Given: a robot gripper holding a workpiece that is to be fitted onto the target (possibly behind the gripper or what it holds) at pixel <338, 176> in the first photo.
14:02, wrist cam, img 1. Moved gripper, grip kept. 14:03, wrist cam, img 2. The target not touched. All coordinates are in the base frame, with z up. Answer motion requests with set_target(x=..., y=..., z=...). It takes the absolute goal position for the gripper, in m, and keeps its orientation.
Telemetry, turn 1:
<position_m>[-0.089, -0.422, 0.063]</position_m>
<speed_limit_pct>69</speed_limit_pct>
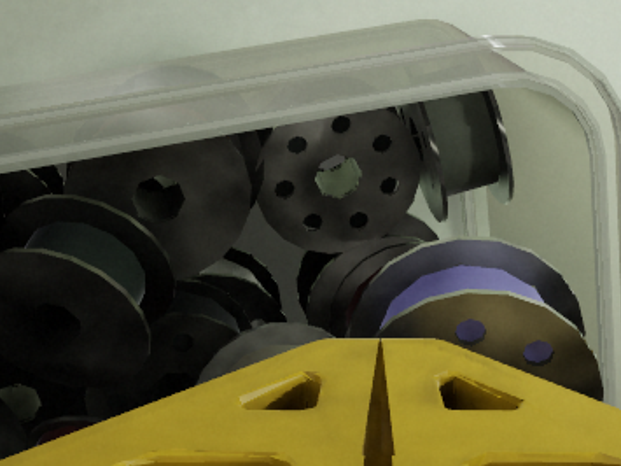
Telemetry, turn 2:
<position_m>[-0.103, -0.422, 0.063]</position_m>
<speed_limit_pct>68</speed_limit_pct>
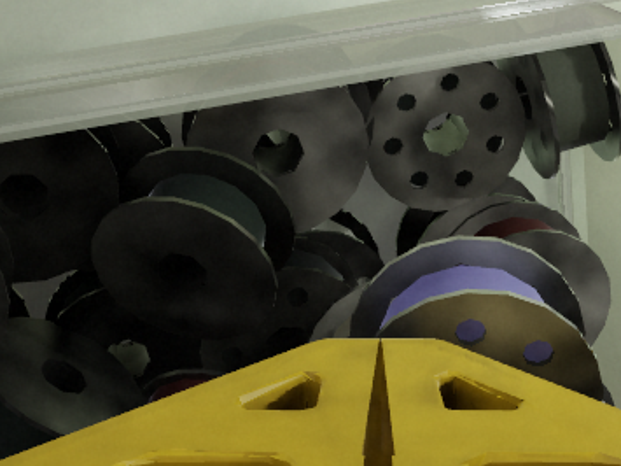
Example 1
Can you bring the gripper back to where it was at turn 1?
set_target(x=-0.089, y=-0.422, z=0.063)
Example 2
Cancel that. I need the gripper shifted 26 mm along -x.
set_target(x=-0.129, y=-0.422, z=0.063)
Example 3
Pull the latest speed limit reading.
68%
